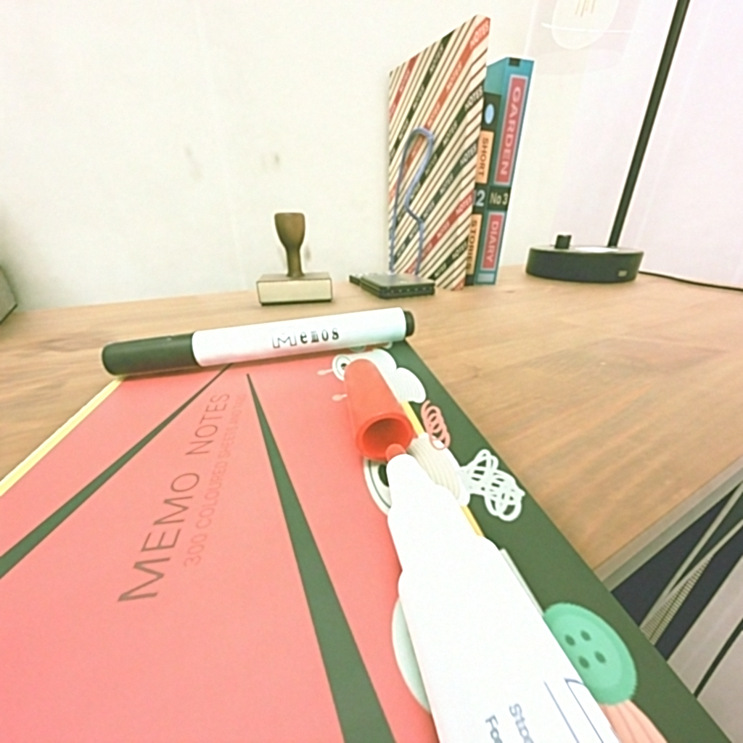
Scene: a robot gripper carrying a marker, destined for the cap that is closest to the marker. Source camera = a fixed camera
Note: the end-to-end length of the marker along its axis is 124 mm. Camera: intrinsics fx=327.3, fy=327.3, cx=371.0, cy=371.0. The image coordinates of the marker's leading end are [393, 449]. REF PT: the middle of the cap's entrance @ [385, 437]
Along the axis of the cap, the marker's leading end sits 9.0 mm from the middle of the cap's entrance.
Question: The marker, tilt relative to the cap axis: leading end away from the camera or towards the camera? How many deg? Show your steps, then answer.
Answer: If it were straight, the marker would be seen about 43° from end-on
It's seen about 40° from end-on
Its tail end leans 43 - 40 = 3° towards the camera, so its leading end points away from the camera
Answer: away, 3°

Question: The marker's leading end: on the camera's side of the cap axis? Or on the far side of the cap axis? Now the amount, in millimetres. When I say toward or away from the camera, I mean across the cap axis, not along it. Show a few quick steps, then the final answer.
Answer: Leading end at [393, 449], cap at [385, 437]
Gap along the axis ≈ 9.0 mm
Pushed straight in, it lands at [384, 425]
Its miss has a component of 11.8 px towards the camera
Scale that way ≈ 3.14 px/mm
Offset = 11.8 / 3.14 = 3.8 mm
Answer: camera's side, 3.8 mm

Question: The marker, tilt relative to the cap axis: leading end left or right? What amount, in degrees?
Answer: left, 1°
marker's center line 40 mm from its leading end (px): [490, 667]
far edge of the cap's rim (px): [392, 454]
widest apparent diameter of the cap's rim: 49 px
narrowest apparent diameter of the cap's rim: 37 px
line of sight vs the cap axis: 41°
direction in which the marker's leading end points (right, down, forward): [-0.21, -0.39, 0.90]
